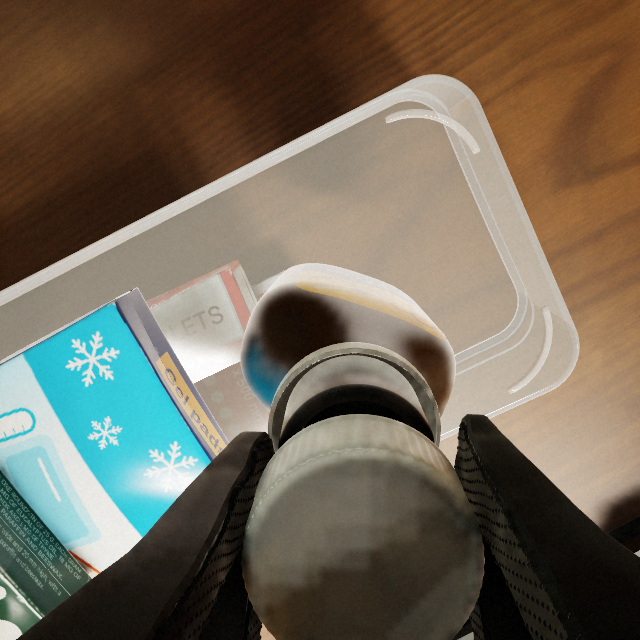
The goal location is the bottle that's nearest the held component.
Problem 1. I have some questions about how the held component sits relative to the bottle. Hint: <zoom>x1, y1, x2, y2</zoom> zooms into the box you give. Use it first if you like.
<zoom>140, 280, 500, 640</zoom>
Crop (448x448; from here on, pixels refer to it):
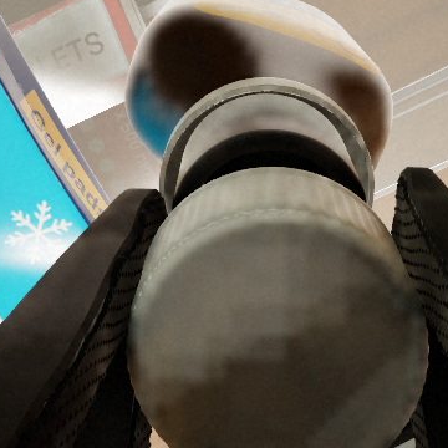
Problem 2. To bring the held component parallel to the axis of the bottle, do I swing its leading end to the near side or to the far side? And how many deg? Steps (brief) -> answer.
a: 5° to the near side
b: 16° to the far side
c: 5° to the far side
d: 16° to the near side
If it were straight, the held component would be seen about 29° from end-on
It's seen about 24° from end-on
Its tail end leans 29 - 24 = 5° to the near side, so its leading end points to the far side
So: a
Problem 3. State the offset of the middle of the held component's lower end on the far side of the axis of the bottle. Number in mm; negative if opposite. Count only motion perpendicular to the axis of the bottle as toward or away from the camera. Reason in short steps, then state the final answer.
Leading end at (272, 295), bottle at (270, 226)
Gap along the axis ≈ 7.2 mm
Pushed straight on, it lands at (270, 265)
Its miss has a component of 39.1 px to the far side
Scale that way ≈ 7.51 px/mm
Offset = 39.1 / 7.51 = 5.2 mm
So: 5.2
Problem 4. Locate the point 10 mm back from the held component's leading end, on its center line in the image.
(275, 337)
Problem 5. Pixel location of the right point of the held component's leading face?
(405, 285)
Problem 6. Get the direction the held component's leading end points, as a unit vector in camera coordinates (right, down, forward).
[0.03, -0.12, 0.99]
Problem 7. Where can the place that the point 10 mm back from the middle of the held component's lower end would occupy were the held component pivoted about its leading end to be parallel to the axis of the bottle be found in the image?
(276, 344)
